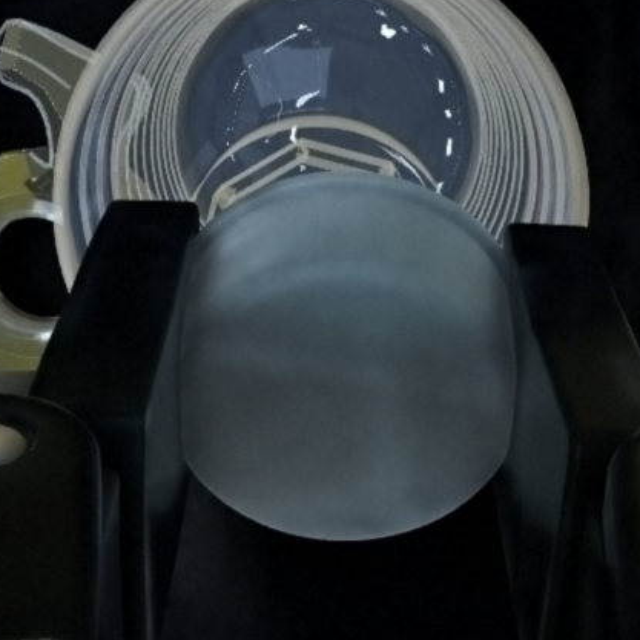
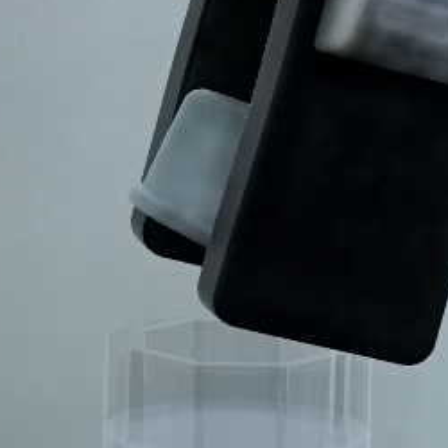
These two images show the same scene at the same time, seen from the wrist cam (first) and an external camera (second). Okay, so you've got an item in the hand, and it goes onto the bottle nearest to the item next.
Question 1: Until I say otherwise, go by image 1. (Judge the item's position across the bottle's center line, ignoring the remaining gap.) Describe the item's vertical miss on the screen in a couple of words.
Too far down
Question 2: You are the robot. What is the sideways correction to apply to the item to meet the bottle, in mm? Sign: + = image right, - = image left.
-2 mm
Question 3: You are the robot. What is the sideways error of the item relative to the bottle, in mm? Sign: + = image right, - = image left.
+2 mm
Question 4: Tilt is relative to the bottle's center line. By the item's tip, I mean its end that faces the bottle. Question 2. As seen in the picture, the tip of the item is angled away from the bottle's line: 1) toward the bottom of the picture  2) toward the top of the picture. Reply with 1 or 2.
2
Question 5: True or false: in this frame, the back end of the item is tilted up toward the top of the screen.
False
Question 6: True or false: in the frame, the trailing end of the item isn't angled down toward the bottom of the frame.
False
